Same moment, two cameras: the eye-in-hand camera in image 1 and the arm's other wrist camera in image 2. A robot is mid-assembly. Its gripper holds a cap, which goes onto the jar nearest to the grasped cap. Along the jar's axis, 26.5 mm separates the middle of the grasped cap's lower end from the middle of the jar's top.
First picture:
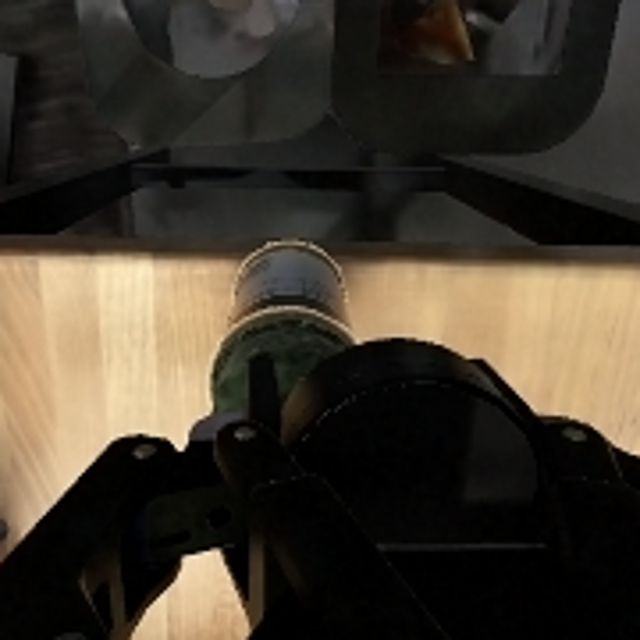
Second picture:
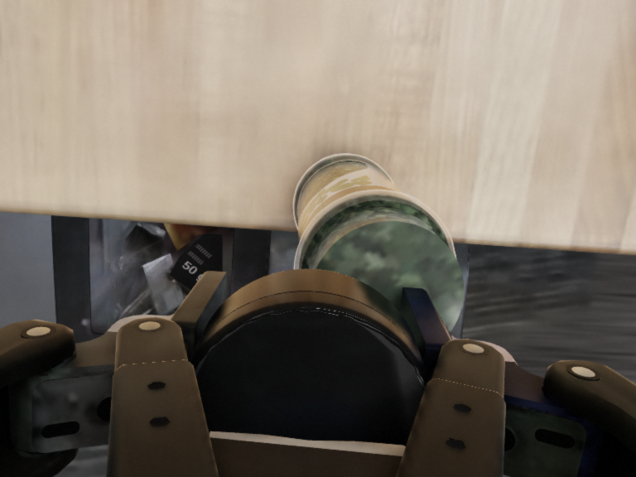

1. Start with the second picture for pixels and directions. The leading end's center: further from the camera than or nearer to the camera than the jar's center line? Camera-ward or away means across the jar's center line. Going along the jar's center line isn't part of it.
further
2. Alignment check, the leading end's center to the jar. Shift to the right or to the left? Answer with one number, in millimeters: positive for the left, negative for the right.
-23.3
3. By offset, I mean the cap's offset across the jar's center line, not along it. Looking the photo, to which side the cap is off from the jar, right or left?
Left
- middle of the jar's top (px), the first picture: [288, 421]
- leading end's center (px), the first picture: [388, 444]
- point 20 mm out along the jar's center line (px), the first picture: [288, 462]
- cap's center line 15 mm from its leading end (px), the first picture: [404, 484]
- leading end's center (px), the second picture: [307, 374]
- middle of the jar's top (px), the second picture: [387, 296]
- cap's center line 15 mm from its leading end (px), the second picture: [305, 412]
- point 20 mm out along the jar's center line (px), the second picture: [402, 327]
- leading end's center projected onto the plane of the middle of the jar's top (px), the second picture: [304, 325]
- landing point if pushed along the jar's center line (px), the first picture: [373, 392]
